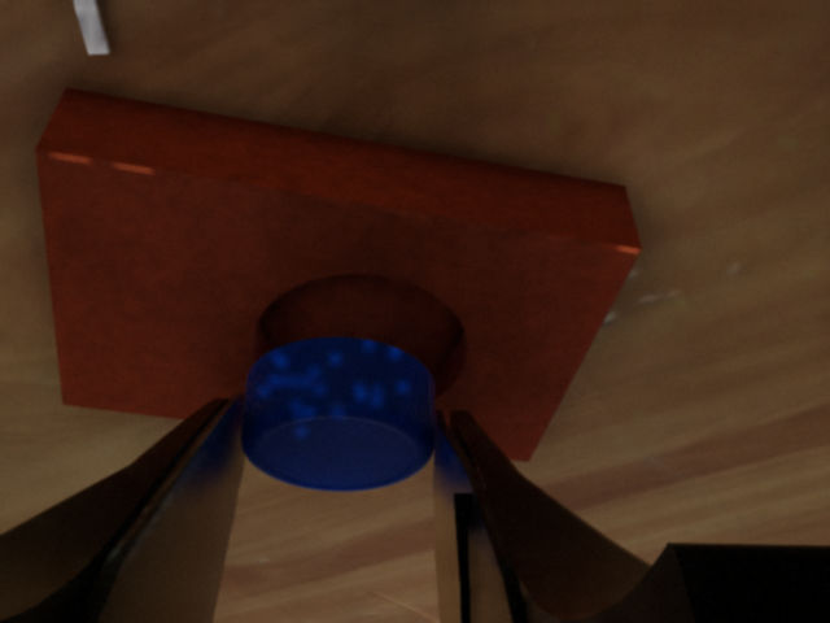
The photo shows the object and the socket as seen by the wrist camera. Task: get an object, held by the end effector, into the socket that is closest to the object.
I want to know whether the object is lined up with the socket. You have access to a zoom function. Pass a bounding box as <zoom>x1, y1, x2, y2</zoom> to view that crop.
<zoom>160, 130, 630, 600</zoom>
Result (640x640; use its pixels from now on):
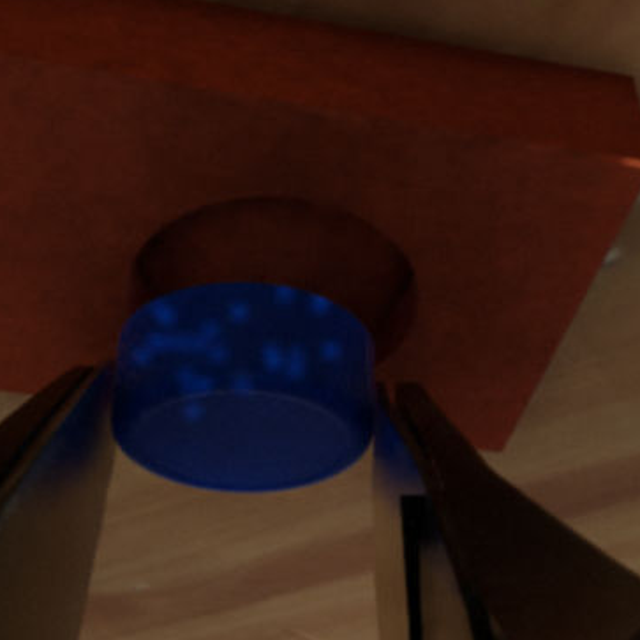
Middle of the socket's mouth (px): (273, 302)
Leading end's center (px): (246, 352)
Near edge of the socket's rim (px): (281, 196)
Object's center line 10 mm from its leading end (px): (243, 427)
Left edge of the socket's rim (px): (126, 294)
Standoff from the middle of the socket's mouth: 8.3 mm
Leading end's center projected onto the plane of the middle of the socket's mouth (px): (250, 300)
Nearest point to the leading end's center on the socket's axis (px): (270, 354)
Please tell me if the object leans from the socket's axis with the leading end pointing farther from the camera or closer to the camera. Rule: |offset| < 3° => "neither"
Closer
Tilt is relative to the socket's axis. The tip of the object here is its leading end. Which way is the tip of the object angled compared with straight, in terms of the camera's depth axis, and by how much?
Toward the camera, 8.7°
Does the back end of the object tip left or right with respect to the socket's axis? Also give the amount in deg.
Right, 0.9°
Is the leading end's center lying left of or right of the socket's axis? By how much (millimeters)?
Left, 2.9 mm
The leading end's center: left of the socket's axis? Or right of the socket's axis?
Left
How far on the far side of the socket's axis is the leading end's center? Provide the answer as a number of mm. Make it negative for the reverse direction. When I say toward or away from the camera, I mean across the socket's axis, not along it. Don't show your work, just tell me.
-0.2
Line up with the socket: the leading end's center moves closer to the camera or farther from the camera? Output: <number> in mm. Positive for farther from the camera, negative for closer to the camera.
0.2
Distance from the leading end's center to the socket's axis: 2.9 mm
